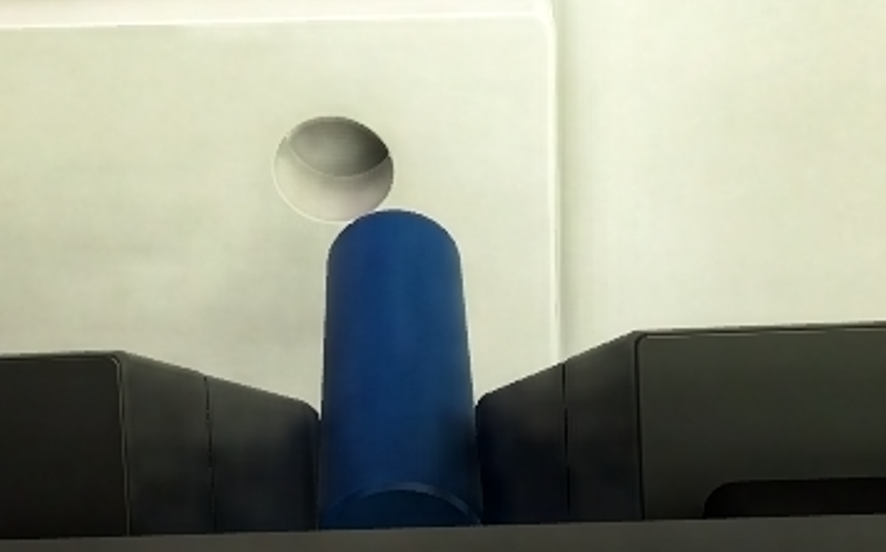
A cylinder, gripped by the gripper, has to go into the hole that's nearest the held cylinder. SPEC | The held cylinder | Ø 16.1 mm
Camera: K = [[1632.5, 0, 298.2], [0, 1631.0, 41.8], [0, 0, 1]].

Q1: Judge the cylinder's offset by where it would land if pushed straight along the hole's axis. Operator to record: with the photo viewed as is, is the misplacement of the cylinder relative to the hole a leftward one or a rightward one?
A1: Rightward

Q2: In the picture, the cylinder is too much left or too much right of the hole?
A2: Too much right

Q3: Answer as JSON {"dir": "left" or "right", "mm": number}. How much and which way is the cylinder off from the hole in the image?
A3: {"dir": "right", "mm": 9.5}

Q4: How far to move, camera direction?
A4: 7.0 mm away from the camera.

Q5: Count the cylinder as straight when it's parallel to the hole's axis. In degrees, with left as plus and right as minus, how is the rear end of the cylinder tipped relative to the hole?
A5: -4°

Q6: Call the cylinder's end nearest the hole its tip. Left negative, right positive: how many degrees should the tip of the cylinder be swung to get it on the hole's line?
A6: 4°
